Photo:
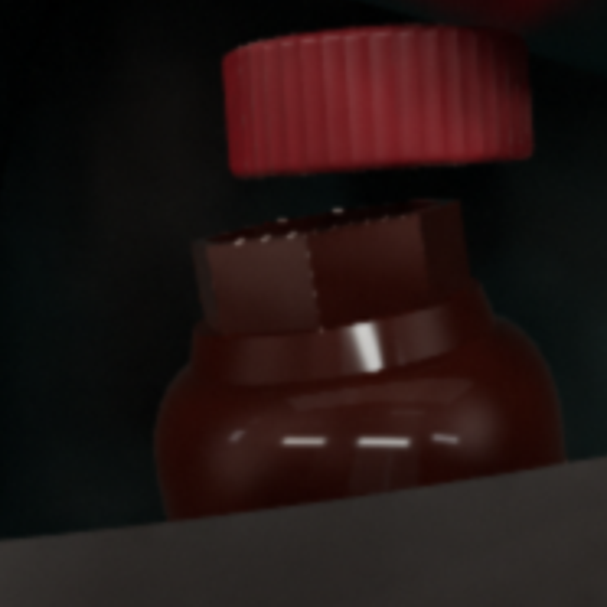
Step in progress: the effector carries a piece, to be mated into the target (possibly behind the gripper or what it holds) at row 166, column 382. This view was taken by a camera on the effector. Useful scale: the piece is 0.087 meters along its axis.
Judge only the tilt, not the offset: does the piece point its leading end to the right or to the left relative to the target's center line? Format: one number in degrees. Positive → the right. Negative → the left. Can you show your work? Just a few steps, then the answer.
Leading end at (322, 219)
20 mm back along its center line: (351, 401)
If it were straight, that would be at (336, 402)
The difference has a component of 15.6 px to the right
At about 9.16 px/mm, that's 15.6 / 9.16 = 1.7 mm
Its back end leans asin(1.7 / 20) = 5° that way, so its leading end points to the left
So: -5
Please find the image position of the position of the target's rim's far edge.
(378, 165)
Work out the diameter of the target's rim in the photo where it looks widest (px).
266
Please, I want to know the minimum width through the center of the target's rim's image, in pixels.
5
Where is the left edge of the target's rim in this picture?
(248, 176)
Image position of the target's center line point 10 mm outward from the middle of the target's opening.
(387, 253)
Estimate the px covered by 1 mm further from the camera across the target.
0.3
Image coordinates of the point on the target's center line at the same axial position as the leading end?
(385, 210)
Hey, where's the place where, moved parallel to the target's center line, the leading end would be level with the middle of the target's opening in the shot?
(318, 172)
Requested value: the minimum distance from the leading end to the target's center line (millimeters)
10.7
